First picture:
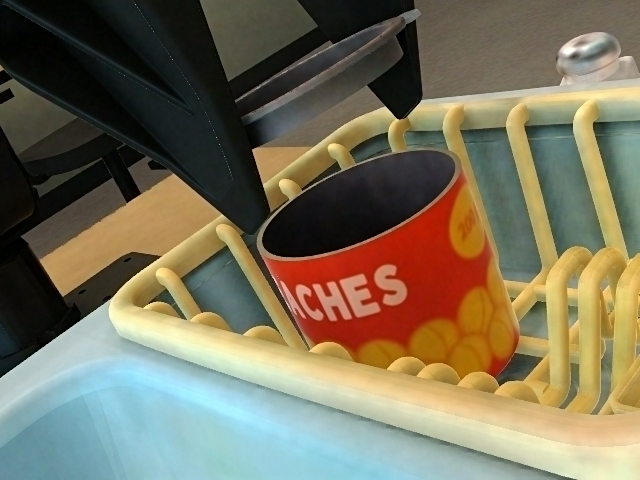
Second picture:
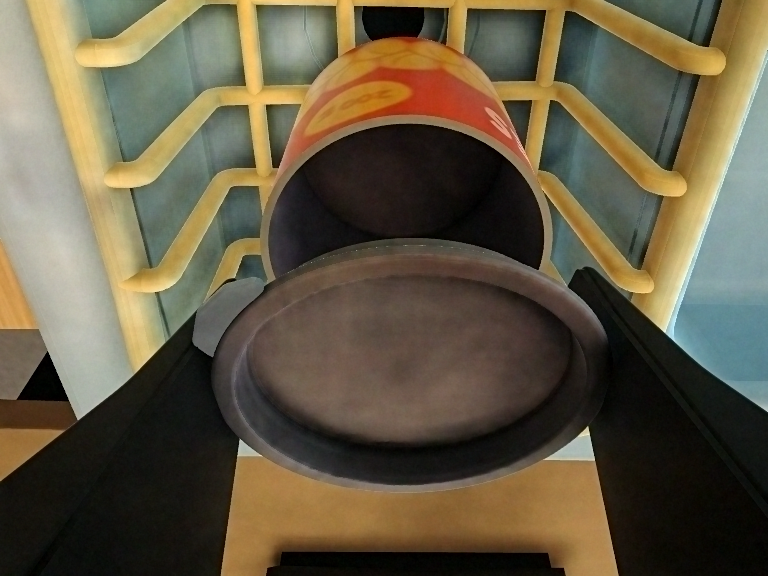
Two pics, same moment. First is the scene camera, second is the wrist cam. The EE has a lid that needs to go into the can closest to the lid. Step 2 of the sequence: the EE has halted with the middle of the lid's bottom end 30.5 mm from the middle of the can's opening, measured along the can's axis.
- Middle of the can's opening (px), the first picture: [357, 201]

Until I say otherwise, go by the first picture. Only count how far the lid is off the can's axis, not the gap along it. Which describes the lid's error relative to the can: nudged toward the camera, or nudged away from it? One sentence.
It's nudged away from the camera.

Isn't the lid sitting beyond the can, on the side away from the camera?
Yes
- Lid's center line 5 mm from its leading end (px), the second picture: [409, 383]
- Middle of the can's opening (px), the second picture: [405, 253]
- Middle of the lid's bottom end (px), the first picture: [308, 104]

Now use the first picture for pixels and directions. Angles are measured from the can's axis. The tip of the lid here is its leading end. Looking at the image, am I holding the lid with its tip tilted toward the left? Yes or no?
No

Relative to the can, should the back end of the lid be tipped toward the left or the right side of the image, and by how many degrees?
Toward the right side, 5 degrees
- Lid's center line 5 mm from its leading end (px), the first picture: [299, 88]
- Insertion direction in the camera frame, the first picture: [0.39, 0.84, 0.38]
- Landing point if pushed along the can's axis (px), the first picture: [350, 200]
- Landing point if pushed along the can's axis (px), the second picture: [404, 264]
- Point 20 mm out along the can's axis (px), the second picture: [408, 311]

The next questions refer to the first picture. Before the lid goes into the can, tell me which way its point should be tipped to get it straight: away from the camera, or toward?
Away

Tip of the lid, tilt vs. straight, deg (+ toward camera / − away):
7°
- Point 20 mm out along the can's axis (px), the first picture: [329, 138]
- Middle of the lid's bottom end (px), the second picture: [408, 360]

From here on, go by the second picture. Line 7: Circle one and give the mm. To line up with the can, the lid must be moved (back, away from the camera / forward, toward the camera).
Forward, toward the camera, 3 mm

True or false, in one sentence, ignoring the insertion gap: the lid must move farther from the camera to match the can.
False, it must not move farther from the camera.
